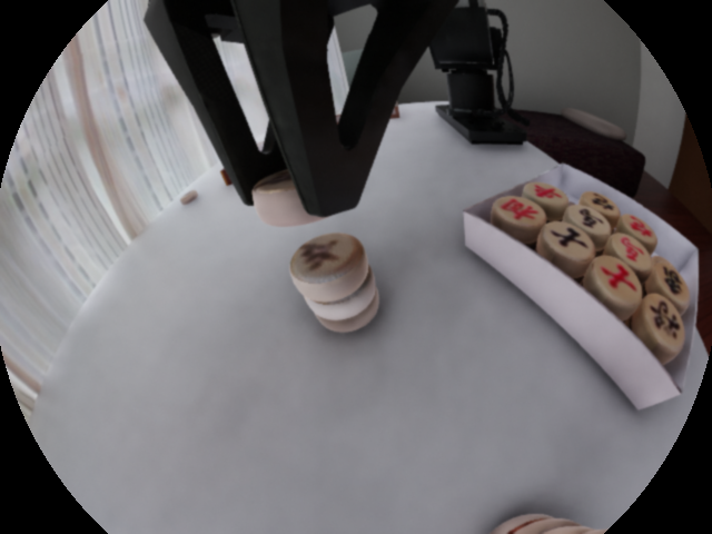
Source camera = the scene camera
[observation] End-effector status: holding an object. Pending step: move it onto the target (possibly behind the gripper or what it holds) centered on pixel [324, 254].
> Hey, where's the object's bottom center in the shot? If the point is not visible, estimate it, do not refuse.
(305, 207)
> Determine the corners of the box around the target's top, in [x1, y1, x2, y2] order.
[288, 230, 362, 282]
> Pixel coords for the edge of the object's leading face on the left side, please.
(260, 219)
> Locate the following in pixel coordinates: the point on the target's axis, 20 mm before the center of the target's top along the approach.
(306, 201)
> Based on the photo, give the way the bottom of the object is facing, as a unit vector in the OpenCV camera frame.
[0.12, 0.81, 0.58]
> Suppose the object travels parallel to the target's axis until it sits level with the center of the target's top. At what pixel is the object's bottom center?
(323, 257)
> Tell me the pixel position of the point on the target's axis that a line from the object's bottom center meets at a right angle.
(307, 204)
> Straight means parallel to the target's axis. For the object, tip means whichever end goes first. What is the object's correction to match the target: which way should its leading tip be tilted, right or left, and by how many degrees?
Right, 6 degrees
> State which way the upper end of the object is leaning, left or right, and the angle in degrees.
Right, 6 degrees
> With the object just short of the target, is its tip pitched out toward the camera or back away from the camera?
Out toward the camera
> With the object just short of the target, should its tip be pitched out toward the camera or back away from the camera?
Back away from the camera
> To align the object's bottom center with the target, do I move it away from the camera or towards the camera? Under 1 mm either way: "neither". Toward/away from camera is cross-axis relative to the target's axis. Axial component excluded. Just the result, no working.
Away
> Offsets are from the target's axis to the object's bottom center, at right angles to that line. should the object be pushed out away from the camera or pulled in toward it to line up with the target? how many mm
pushed out away from the camera, 1 mm
